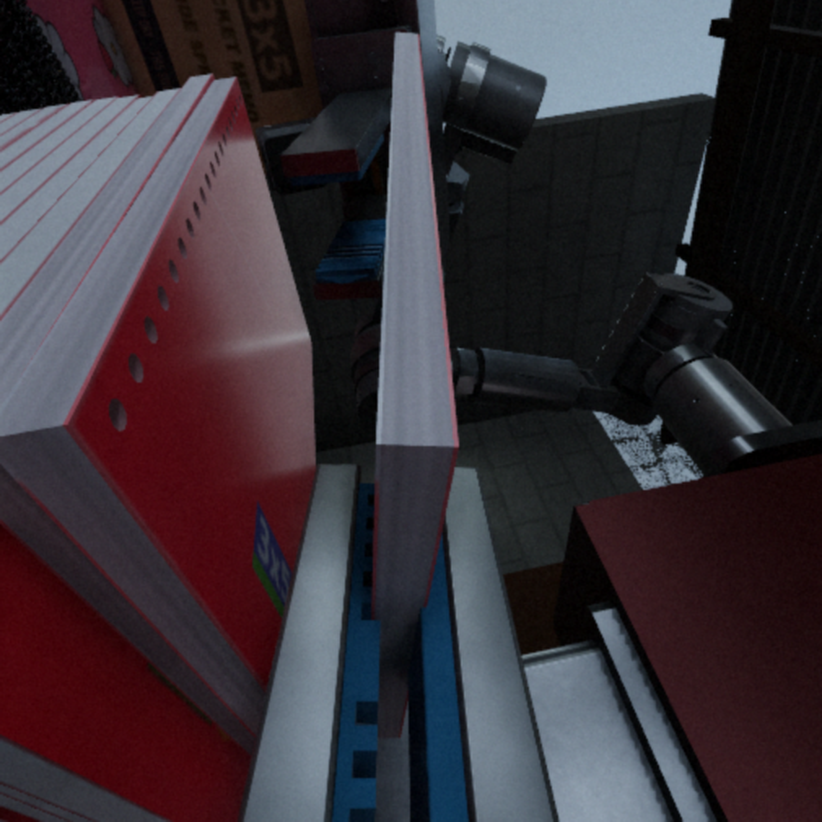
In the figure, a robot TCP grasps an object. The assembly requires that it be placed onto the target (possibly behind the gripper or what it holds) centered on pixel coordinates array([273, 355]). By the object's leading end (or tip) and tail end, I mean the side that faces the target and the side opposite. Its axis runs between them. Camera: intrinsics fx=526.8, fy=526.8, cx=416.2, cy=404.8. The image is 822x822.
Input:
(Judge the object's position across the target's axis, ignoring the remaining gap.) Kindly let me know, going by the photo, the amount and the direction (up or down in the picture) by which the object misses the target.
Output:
Up, 1 mm
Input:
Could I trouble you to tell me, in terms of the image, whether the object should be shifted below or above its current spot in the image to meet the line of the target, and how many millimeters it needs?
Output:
Below, 1 mm
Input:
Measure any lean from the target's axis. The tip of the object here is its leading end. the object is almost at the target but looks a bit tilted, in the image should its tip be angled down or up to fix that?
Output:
its tip should be angled down.
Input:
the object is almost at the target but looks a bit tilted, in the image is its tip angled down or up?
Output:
its tip is angled up.
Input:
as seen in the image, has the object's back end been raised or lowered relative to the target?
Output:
it's been lowered.
